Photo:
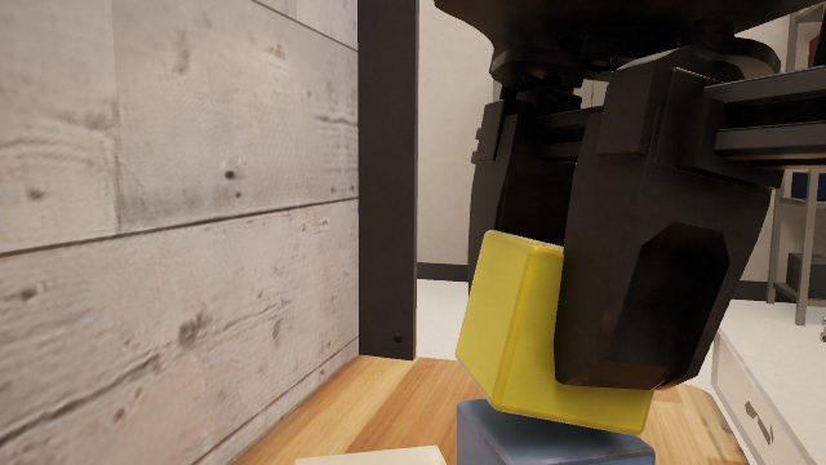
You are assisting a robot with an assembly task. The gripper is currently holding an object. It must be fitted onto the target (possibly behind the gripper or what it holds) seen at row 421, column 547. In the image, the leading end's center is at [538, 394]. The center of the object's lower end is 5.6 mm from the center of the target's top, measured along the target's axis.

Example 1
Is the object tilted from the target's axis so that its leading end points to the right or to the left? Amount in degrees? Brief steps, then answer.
Leading end at [538, 394]
10 mm back along its center line: [551, 346]
If it were straight, that would be at [540, 345]
The difference has a component of 11.1 px to the right
At about 5.24 px/mm, that's 11.1 / 5.24 = 2.1 mm
Its rear end leans asin(2.1 / 10) = 12° that way, so its leading end points to the left
=> left, 12 degrees

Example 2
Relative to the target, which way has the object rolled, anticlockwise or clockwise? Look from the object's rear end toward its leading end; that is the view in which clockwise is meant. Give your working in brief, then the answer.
Across its leading end, its midline runs from [468, 381] to [605, 407]
Matched to the target, that would run from [471, 384] to [602, 404]
So it's rolled about 5° clockwise
=> clockwise

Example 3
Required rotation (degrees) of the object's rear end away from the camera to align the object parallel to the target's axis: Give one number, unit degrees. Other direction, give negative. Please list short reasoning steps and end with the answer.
Leading end at [538, 394]
10 mm back along its center line: [551, 346]
If it were straight, that would be at [540, 345]
The difference has a component of 1.7 px further from the camera
At about 1.56 px/mm, that's 1.7 / 1.56 = 1.1 mm
Its rear end leans asin(1.1 / 10) = 6° that way, so its leading end points nearer to the camera
=> -6

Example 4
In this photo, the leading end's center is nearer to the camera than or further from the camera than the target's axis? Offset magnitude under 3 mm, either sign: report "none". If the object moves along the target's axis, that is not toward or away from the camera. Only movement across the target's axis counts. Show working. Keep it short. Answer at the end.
Leading end at [538, 394], target at [547, 421]
Gap along the axis ≈ 5.6 mm
Pushed straight on, it lands at [537, 421]
Its miss has a component of 1.5 px nearer to the camera
Scale that way ≈ 2.18 px/mm
Offset = 1.5 / 2.18 = 0.7 mm
=> none

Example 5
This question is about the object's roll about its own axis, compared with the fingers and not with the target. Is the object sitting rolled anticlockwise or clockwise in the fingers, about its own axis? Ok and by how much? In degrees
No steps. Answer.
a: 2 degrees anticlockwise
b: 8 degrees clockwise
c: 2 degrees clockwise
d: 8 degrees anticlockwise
b

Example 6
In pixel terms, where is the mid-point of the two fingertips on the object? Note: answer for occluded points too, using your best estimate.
[561, 354]

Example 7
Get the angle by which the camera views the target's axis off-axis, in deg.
66 degrees

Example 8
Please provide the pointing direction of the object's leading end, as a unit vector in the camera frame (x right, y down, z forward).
[-0.24, 0.97, 0.06]
